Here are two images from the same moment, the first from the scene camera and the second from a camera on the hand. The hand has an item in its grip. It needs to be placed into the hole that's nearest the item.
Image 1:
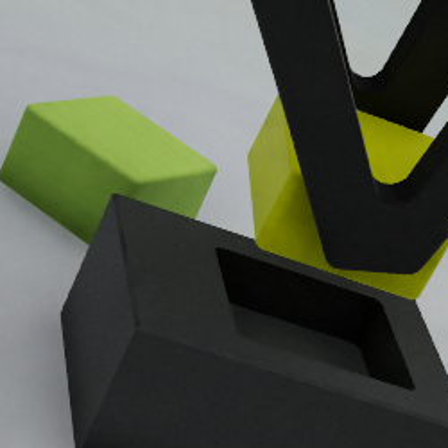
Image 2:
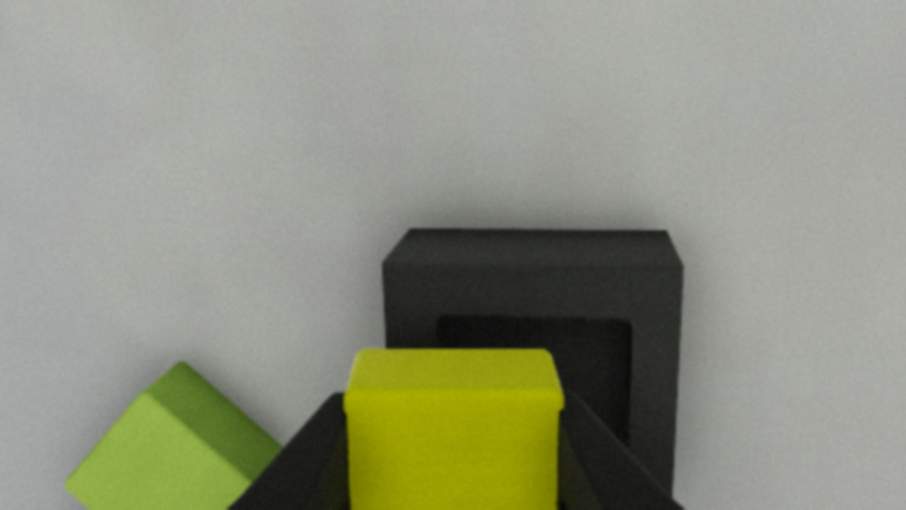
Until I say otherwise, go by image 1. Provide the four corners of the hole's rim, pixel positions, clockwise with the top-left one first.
[213, 245], [380, 300], [417, 392], [237, 335]

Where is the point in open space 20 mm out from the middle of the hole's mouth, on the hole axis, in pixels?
[365, 209]

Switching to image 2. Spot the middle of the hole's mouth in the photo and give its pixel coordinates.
[532, 407]

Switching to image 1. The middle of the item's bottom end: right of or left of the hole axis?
Left

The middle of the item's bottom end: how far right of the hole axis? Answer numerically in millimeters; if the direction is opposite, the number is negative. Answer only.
-4

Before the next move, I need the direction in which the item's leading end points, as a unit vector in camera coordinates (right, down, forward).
[-0.39, 0.76, 0.51]

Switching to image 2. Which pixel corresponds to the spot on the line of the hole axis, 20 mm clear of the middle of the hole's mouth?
[525, 472]

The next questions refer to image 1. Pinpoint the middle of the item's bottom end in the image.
[329, 228]

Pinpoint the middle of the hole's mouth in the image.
[312, 316]

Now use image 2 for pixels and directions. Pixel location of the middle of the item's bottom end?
[453, 436]

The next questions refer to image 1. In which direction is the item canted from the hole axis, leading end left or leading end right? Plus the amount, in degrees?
Left, 2.3 degrees

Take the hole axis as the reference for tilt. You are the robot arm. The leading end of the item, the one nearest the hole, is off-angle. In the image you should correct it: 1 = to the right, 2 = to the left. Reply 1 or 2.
1

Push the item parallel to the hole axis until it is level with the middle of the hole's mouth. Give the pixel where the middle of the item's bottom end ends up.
[302, 284]

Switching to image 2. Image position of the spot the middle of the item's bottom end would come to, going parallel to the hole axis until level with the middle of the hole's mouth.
[462, 404]

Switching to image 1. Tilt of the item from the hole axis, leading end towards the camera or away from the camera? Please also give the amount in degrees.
Away, 7.7 degrees

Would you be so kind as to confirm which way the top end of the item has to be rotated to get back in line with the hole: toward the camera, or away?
Away

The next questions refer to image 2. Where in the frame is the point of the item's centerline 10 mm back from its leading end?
[453, 471]

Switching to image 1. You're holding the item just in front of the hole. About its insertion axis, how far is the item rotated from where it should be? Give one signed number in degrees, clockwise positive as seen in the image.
+1.6°

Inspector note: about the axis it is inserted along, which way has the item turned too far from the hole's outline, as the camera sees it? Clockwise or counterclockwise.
clockwise

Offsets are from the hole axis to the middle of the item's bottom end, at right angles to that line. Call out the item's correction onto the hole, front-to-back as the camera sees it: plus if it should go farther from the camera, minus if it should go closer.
-10 mm

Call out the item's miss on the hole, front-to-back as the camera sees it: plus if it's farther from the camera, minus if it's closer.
+10 mm

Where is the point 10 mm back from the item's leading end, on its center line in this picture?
[356, 178]

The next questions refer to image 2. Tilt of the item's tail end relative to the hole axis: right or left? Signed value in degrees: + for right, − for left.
8.0

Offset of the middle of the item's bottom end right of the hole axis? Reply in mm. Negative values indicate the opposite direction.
-11

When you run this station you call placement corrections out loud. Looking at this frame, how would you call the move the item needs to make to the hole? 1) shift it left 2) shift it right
2
